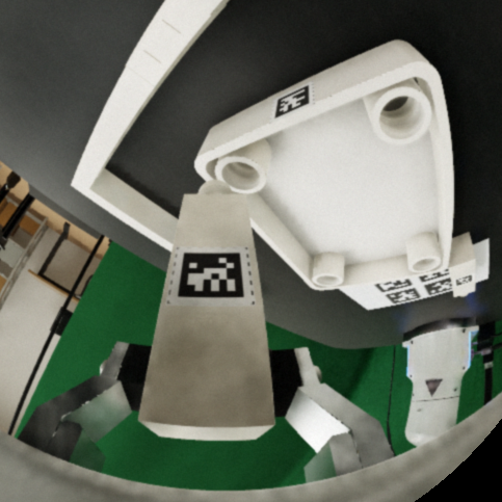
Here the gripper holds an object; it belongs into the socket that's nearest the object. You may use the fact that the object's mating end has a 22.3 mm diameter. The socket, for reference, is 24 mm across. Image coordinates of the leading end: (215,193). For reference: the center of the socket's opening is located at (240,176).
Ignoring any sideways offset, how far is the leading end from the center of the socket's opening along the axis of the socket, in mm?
15 mm

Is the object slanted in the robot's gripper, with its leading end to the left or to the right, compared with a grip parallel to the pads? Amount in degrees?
Left, 1°

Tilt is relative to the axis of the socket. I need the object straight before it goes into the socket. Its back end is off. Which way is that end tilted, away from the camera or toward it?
Toward the camera.

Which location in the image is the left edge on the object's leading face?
(199,189)

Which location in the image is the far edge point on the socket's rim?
(236,188)

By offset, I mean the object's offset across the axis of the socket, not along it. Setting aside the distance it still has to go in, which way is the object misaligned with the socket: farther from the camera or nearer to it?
Farther

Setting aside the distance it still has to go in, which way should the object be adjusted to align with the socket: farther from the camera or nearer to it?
Nearer

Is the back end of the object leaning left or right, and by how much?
Right, 10°

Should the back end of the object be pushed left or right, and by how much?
Left, 10°

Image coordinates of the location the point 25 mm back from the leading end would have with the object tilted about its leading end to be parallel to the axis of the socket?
(202,228)

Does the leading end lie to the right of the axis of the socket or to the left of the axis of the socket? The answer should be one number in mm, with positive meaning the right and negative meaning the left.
-11

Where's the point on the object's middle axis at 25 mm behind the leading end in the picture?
(214,218)

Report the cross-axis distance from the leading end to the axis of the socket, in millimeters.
12 mm
